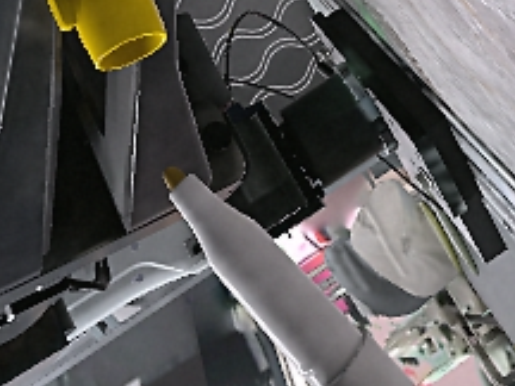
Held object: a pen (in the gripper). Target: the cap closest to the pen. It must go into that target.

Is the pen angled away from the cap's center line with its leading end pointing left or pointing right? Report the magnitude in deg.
17° left

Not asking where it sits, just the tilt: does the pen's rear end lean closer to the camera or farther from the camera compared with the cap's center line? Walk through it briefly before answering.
If it were straight, the pen would be seen about 81° from end-on
It's seen about 88° from end-on
Its rear end leans 88 - 81 = 7° farther from the camera, so its leading end points closer to the camera
Answer: farther

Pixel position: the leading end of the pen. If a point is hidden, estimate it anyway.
(166, 168)

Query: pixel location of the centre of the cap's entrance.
(132, 51)

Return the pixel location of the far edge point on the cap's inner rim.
(136, 60)

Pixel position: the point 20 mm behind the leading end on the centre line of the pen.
(270, 285)

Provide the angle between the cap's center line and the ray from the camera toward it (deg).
72

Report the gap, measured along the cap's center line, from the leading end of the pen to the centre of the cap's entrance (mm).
17.6

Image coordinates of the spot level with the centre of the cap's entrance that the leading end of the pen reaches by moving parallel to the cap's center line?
(115, 52)

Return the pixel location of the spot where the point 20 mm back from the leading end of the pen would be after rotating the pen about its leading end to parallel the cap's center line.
(231, 319)
